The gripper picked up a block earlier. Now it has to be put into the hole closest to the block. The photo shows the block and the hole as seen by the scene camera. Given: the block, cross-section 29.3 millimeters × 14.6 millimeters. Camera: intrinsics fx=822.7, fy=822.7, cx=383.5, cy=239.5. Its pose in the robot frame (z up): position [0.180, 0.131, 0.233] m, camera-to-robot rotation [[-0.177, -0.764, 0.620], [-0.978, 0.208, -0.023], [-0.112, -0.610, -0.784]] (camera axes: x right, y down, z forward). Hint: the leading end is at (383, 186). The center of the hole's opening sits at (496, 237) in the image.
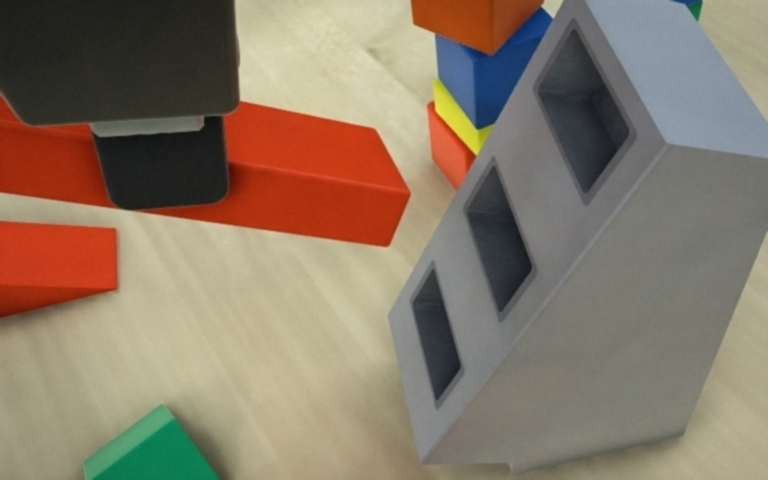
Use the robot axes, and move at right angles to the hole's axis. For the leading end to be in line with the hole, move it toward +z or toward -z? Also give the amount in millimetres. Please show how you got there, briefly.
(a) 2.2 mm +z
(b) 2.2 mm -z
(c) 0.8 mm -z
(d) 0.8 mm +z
Move toward the bottom of the picture ≈ 9.1 mm, along [-0.72, 0.30, -0.63]
Move further from the camera ≈ -5.4 mm, along [0.70, 0.31, -0.65]
z: 9.1 × -0.63 + -5.4 × -0.65 = -2.2 mm
=> b

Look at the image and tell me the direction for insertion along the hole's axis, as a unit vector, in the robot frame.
[0.00, -0.90, -0.43]

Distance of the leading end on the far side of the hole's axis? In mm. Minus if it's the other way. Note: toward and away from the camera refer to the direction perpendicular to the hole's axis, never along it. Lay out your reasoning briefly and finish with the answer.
Leading end at (383, 186), hole at (496, 237)
Gap along the axis ≈ 27.2 mm
Pushed straight in, it lands at (489, 197)
Its miss has a component of 11.0 px further from the camera
Scale that way ≈ 2.05 px/mm
Offset = 11.0 / 2.05 = 5.4 mm
=> 5.4

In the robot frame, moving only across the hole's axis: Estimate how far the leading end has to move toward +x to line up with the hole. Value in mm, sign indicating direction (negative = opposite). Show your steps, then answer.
Move toward the bottom of the picture ≈ 9.1 mm, along [-0.72, 0.30, -0.63]
Move further from the camera ≈ -5.4 mm, along [0.70, 0.31, -0.65]
x: 9.1 × -0.72 + -5.4 × 0.7 = -10.3 mm
=> -10.3

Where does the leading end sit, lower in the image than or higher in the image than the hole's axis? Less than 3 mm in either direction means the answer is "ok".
higher

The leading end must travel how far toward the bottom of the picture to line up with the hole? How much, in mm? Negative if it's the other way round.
9.1

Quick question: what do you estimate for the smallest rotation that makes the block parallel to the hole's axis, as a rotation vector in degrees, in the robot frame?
[-4, 0, 0]

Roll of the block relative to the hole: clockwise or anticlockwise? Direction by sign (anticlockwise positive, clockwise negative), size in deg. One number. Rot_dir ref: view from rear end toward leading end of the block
15

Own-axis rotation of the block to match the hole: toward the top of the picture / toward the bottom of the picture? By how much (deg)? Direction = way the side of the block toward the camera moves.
15° down

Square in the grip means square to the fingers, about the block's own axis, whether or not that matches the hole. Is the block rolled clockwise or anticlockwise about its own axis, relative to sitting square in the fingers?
anticlockwise

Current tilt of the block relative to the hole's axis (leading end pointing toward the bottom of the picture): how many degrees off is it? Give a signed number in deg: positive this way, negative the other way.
3

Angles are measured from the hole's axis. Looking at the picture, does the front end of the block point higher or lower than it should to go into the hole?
lower

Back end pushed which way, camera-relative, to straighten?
Away from the camera.

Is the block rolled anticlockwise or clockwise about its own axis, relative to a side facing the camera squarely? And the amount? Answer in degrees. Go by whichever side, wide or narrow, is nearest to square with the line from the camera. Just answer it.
28° clockwise

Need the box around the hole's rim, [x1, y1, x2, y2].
[466, 163, 533, 314]

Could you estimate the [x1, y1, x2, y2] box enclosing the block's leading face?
[357, 127, 413, 249]

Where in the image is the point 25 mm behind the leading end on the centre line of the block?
(277, 167)

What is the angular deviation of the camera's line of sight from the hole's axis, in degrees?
61

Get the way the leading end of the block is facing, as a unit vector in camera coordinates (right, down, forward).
[0.90, 0.13, 0.41]
